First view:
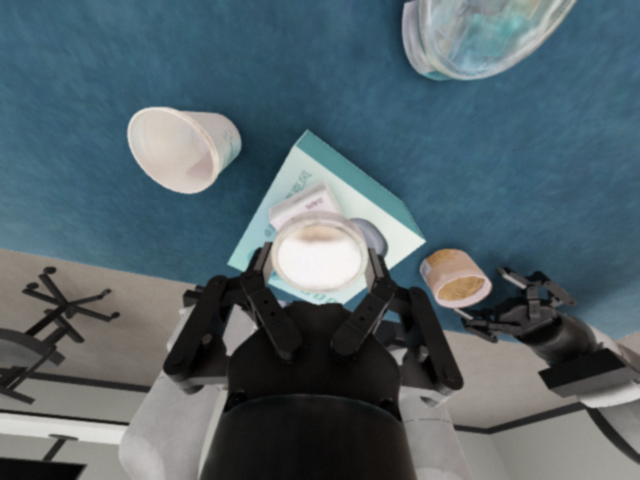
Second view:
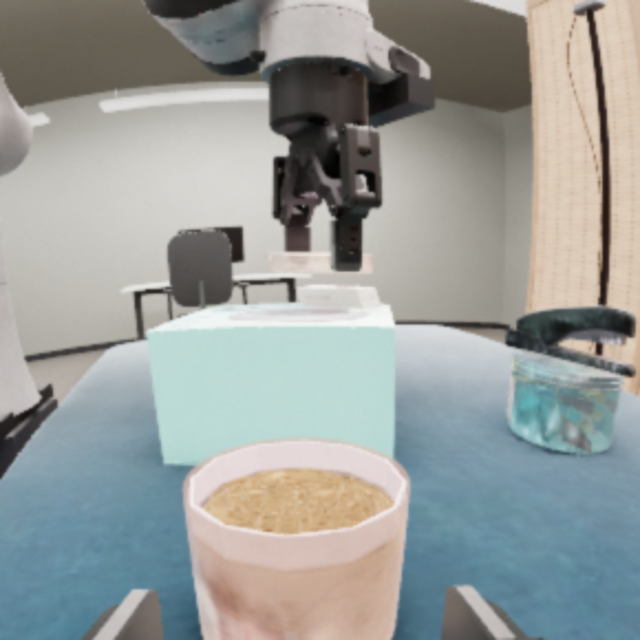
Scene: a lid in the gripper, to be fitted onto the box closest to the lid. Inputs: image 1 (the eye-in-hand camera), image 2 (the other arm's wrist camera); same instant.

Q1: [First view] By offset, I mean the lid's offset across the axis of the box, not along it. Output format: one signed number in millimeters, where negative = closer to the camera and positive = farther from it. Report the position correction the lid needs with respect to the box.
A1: 29.2

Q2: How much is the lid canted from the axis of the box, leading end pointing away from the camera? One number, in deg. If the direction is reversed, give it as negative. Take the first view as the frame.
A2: +1

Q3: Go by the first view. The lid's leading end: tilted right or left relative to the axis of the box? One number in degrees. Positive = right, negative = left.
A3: -1

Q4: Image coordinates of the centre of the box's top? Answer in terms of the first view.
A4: [319, 254]

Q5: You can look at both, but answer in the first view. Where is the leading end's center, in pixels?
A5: [319, 251]

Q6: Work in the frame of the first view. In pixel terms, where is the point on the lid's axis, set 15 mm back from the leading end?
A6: [319, 262]

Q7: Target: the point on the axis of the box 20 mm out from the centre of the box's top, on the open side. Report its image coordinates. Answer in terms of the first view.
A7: [318, 266]

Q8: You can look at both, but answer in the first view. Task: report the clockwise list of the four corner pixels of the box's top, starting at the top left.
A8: [293, 144], [426, 242], [333, 313], [226, 264]

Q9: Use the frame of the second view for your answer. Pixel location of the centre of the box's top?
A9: [285, 310]

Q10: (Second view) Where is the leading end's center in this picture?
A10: [319, 271]

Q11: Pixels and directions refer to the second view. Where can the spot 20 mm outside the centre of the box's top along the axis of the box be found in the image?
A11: [285, 285]

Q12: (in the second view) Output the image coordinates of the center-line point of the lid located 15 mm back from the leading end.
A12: [319, 253]

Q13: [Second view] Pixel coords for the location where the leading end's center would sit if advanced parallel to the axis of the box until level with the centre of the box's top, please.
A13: [320, 308]

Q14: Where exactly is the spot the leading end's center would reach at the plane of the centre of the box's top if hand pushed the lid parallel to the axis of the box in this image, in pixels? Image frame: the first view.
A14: [320, 232]

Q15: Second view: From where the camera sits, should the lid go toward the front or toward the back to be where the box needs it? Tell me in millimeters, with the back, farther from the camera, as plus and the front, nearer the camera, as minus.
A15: -11.5 mm

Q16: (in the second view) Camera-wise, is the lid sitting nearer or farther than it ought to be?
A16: farther
